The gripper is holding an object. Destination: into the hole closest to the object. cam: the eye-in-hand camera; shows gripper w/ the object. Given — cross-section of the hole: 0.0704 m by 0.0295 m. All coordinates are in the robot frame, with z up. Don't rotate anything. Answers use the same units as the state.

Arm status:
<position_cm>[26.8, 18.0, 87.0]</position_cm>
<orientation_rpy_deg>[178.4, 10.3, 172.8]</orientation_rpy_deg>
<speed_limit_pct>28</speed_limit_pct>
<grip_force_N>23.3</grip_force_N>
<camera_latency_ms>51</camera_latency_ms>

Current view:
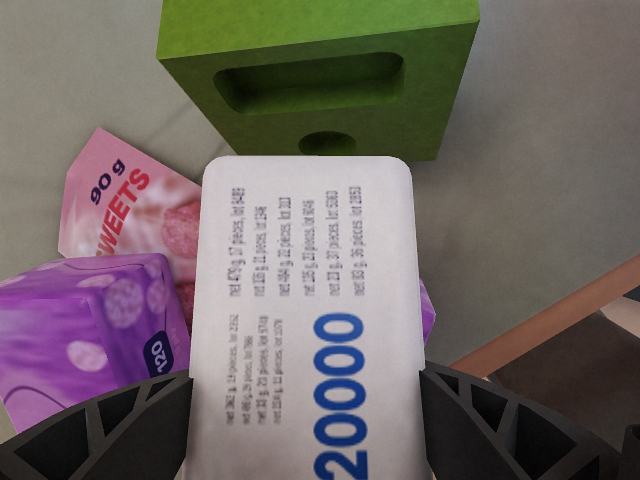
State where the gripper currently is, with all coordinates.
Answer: [26.8, 18.0, 87.0]
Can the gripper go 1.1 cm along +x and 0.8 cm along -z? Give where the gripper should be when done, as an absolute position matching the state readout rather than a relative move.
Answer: [27.9, 18.0, 86.2]
